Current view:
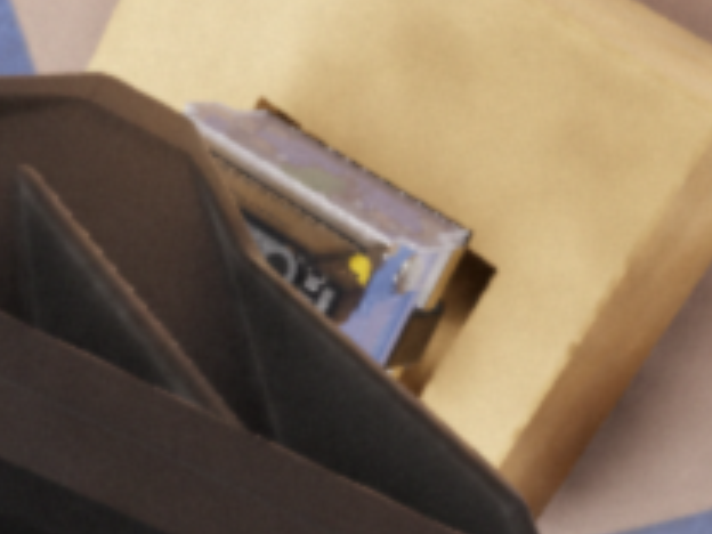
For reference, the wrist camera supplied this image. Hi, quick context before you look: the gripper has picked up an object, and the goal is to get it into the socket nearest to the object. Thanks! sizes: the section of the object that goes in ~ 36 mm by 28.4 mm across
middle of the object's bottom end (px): (321, 264)
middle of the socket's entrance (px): (316, 277)
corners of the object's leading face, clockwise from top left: (262, 105), (484, 237), (383, 433), (178, 288)
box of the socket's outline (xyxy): [161, 95, 498, 469]
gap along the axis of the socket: 2 mm
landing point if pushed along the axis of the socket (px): (329, 263)

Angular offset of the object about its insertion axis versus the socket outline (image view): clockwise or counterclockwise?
counterclockwise

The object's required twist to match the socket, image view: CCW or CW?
CW

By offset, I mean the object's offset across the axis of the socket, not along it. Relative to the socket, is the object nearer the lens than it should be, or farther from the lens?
Nearer

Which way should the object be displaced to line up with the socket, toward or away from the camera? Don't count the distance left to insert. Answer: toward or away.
away

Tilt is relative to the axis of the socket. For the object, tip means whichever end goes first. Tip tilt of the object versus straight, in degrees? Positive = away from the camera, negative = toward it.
+3°

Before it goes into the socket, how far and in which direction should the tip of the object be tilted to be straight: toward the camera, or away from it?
3° toward the camera
